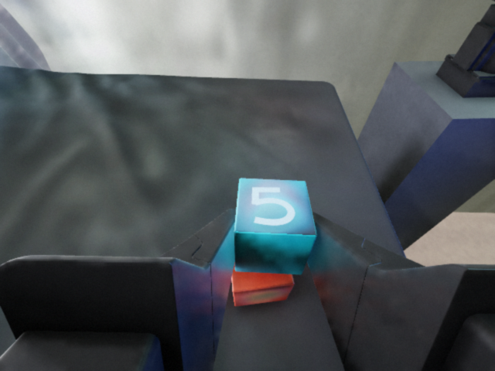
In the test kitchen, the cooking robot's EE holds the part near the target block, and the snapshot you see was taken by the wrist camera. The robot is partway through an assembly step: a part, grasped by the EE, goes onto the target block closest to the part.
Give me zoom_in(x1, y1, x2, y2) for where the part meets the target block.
zoom_in(180, 170, 330, 320)
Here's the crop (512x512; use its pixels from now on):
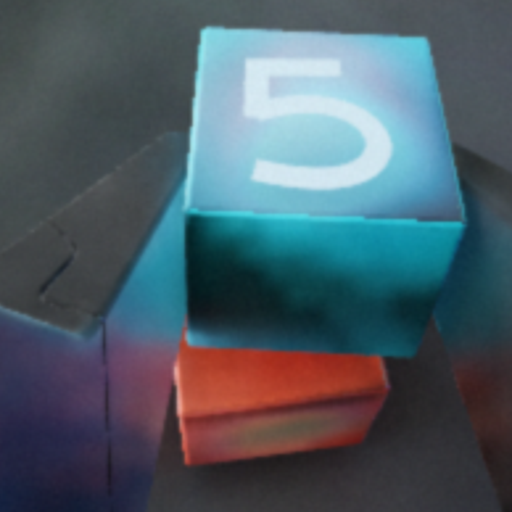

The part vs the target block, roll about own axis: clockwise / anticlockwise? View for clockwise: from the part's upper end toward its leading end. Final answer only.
clockwise

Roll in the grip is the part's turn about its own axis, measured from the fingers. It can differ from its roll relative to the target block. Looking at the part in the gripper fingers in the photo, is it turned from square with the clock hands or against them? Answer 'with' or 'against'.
with

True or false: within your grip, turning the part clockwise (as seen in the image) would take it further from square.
True

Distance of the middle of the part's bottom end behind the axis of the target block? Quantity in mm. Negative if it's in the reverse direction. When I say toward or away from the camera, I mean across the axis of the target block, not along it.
4

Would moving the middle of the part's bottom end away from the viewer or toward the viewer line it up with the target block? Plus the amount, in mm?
toward, 4 mm

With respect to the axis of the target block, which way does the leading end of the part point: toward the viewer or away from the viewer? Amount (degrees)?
toward, 8 degrees

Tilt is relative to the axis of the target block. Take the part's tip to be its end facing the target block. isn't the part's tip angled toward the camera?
yes

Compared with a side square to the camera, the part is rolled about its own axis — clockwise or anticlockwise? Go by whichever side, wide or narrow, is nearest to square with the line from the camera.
anticlockwise

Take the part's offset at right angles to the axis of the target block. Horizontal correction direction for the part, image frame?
left

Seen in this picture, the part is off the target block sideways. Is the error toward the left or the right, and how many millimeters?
Toward the right, 3 mm

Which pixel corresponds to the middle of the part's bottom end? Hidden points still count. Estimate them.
[298, 254]

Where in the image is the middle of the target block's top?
[270, 299]

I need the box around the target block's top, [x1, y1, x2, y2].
[162, 200, 393, 418]

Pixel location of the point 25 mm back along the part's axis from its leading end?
[315, 140]

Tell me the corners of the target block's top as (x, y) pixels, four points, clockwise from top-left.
[162, 219], [347, 200], [393, 391], [177, 418]

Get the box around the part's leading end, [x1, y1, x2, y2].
[186, 168, 416, 360]

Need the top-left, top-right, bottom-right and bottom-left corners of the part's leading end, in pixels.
[201, 168], [391, 177], [416, 360], [186, 348]

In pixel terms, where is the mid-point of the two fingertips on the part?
[287, 171]

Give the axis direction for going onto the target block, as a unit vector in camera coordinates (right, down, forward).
[-0.01, 0.63, 0.78]

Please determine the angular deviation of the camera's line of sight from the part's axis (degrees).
34 degrees

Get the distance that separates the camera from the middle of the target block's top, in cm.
12.6 cm

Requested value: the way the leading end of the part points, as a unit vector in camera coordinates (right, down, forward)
[-0.03, 0.73, 0.68]

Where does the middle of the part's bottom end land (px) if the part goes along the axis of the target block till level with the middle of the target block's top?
[293, 280]

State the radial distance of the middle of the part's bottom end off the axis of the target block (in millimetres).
5 mm
